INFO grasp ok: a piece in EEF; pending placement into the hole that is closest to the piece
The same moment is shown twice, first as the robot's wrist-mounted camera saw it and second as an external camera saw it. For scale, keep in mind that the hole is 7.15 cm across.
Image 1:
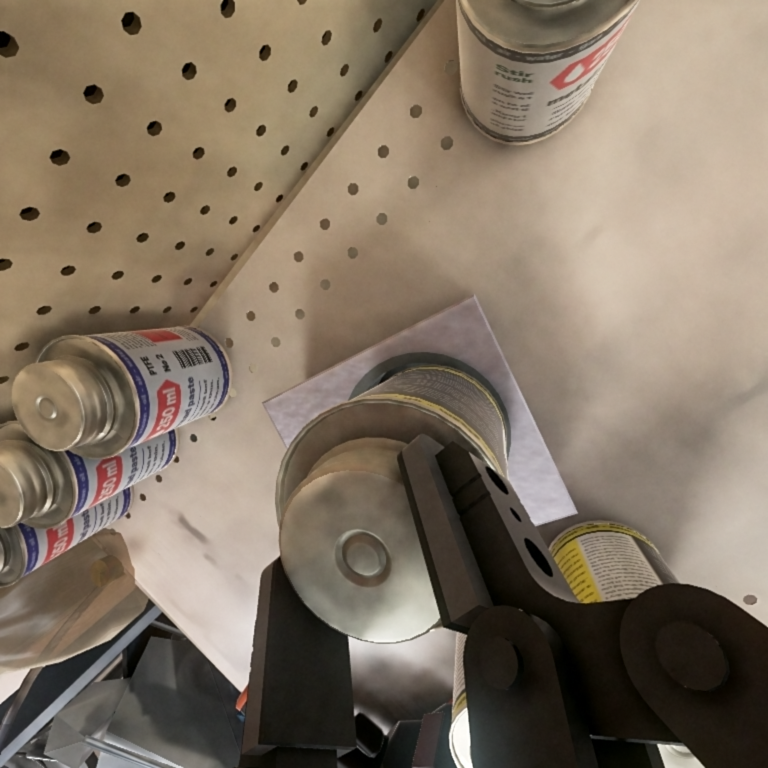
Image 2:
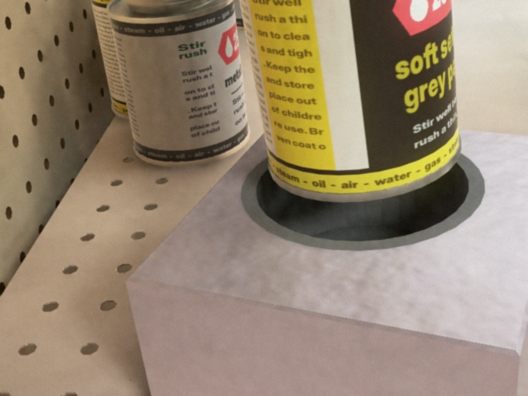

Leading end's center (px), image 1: [432, 435]
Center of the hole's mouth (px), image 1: [422, 435]
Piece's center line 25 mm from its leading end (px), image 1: [422, 452]
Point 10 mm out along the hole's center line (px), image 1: [420, 443]
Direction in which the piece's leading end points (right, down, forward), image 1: [0.28, -0.15, 0.95]
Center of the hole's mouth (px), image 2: [360, 183]
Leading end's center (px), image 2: [363, 153]
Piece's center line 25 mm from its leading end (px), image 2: [354, 85]
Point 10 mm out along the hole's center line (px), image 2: [359, 157]
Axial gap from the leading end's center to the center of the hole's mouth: 8.3 mm
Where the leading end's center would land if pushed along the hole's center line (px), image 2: [363, 174]
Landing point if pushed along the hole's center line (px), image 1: [434, 429]
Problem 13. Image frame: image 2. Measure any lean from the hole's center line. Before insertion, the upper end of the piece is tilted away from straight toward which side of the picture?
Left
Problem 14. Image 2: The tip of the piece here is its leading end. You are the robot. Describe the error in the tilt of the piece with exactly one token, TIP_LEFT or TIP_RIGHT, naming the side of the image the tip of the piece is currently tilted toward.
TIP_RIGHT
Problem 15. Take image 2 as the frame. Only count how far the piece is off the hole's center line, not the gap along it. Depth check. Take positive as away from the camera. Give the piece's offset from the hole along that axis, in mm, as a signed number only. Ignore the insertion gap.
+6.3
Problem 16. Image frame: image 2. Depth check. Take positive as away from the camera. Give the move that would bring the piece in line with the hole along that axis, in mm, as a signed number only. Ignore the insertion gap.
-6.3
